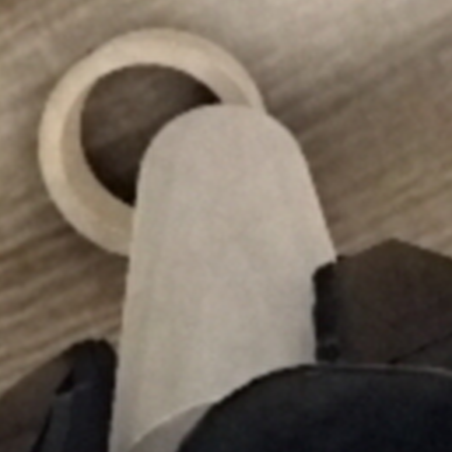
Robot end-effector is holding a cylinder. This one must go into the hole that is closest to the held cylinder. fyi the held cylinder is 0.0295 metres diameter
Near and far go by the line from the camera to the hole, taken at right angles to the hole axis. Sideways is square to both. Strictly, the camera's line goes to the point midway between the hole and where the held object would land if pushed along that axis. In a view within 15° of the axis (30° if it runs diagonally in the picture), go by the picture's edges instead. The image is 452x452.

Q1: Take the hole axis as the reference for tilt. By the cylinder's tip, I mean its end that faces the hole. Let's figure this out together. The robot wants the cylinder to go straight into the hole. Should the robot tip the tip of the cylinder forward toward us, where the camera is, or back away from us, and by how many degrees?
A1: Back away from us, 2 degrees.

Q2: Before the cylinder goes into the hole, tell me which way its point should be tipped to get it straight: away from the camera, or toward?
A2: Away

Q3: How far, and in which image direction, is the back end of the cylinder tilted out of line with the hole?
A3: 9° to the right

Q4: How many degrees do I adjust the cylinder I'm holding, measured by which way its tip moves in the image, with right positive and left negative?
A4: 9°

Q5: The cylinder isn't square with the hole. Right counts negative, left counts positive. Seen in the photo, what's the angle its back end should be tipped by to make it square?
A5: 9°

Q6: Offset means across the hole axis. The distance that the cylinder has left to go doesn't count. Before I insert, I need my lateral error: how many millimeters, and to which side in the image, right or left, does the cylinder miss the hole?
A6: 14 mm, right

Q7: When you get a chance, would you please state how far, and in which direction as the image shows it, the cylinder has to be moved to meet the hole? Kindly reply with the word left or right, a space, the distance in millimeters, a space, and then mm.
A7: left 14 mm
